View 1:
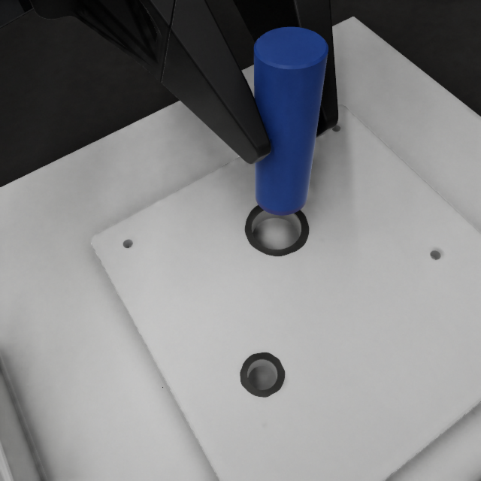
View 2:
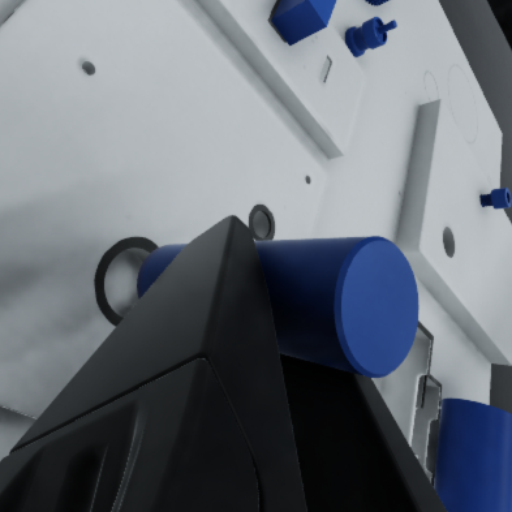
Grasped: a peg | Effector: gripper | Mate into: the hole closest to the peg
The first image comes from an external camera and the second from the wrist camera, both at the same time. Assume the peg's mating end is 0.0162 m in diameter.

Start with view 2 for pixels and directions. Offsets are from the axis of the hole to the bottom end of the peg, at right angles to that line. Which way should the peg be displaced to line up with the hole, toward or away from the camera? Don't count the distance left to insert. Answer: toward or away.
away
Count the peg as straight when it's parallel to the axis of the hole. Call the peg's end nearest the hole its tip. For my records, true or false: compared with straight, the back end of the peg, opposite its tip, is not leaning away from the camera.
True
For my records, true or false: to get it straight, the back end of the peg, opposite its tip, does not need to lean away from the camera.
False
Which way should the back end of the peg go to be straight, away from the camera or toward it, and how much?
Away from the camera, 7 degrees.
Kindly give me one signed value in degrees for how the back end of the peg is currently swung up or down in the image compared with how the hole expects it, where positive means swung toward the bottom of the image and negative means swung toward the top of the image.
+3°
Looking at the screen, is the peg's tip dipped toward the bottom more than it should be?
No
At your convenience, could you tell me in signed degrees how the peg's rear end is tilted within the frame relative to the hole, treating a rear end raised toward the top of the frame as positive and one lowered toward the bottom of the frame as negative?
-3°
